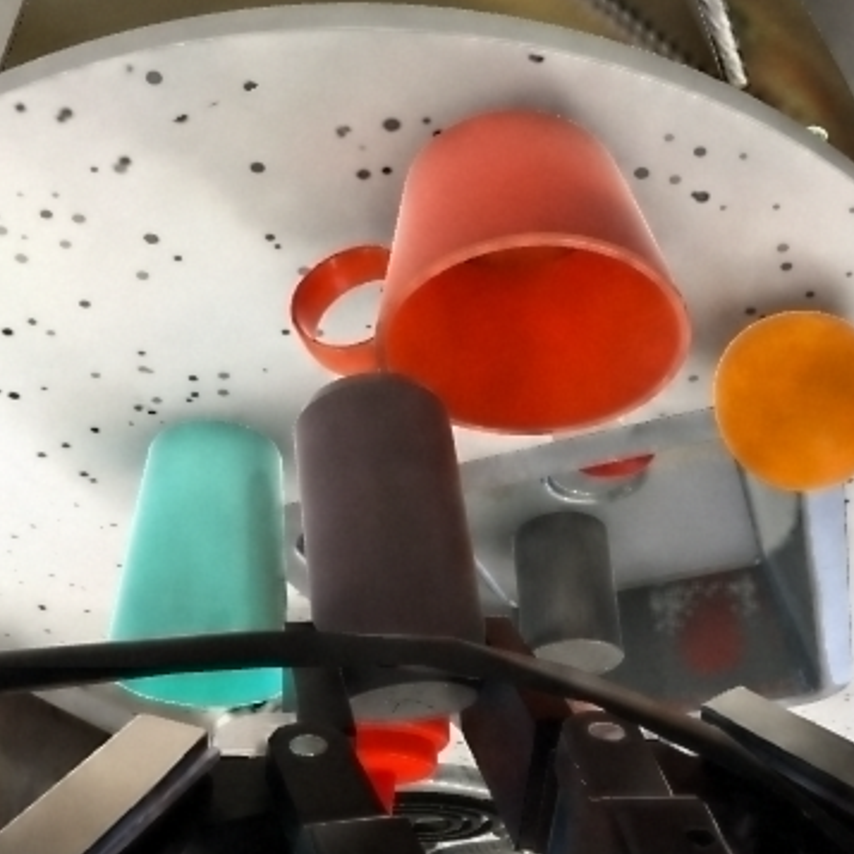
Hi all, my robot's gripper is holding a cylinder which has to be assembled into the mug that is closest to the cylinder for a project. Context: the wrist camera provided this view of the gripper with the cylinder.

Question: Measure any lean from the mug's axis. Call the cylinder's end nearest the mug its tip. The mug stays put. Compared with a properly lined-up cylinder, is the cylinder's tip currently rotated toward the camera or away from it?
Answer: The tip is rotated 4° toward the camera.
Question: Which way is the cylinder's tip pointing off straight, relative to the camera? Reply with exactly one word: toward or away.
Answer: toward
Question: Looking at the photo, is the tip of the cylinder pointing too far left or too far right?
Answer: It's pointing too far left.
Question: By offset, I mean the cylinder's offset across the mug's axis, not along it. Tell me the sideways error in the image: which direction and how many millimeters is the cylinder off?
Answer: Left, 30.3 mm
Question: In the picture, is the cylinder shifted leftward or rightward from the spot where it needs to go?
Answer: It's shifted leftward.
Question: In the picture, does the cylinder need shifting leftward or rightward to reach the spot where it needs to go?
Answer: It needs shifting rightward.
